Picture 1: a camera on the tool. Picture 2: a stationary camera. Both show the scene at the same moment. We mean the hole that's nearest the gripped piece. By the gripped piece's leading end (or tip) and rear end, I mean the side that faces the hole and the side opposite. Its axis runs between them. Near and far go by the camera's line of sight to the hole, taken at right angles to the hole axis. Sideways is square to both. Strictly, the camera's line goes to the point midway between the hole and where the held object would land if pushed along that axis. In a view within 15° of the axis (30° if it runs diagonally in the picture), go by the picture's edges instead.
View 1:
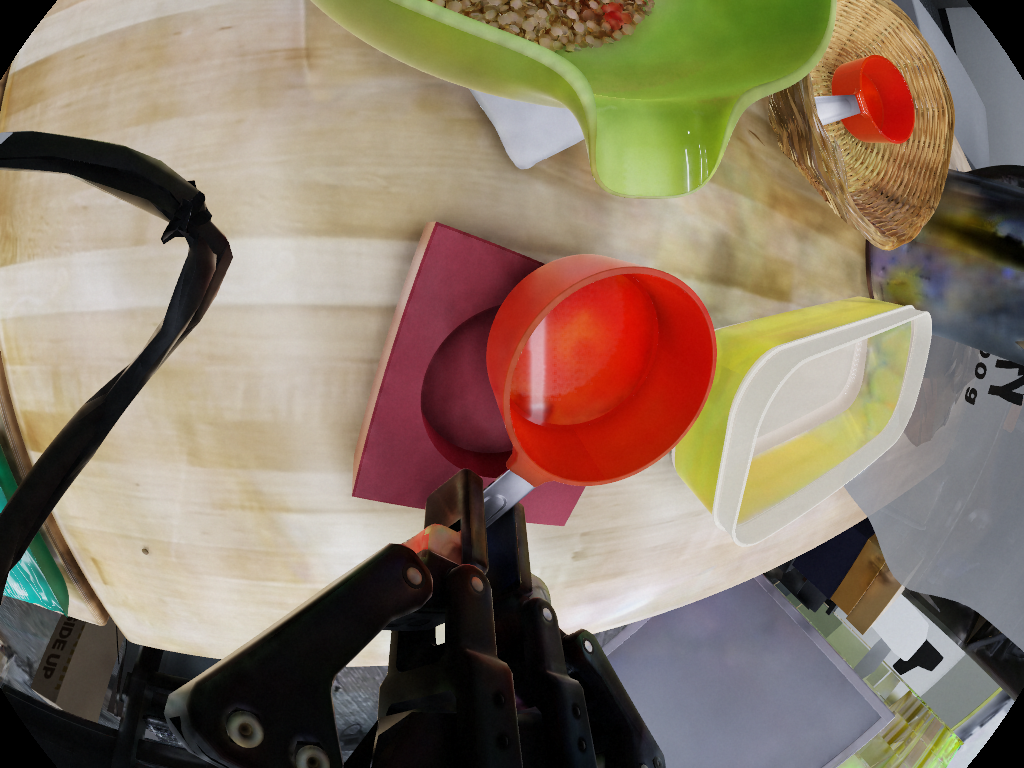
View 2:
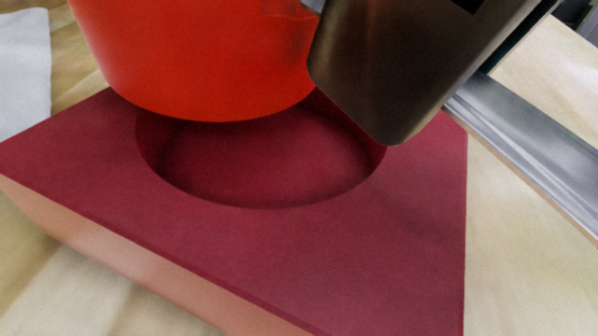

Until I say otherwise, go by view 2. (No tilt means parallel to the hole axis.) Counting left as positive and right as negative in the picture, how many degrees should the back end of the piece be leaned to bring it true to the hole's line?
2°

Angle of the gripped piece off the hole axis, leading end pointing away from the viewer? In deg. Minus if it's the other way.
4

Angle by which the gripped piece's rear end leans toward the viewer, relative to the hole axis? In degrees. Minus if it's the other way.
4

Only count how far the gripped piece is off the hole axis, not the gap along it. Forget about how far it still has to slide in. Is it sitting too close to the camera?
No
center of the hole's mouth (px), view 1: (517, 397)
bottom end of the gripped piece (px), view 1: (579, 348)
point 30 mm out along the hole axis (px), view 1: (547, 435)
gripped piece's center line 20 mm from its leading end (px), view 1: (603, 370)
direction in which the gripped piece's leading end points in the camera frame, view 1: [-0.24, -0.42, 0.87]
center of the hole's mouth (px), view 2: (268, 111)
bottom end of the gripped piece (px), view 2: (219, 57)
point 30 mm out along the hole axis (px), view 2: (269, 1)
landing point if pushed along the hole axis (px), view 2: (221, 71)
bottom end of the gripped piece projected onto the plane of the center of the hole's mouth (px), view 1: (573, 344)

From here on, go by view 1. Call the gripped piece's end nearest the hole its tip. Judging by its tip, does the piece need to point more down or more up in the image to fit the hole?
down

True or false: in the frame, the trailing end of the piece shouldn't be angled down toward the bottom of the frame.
True
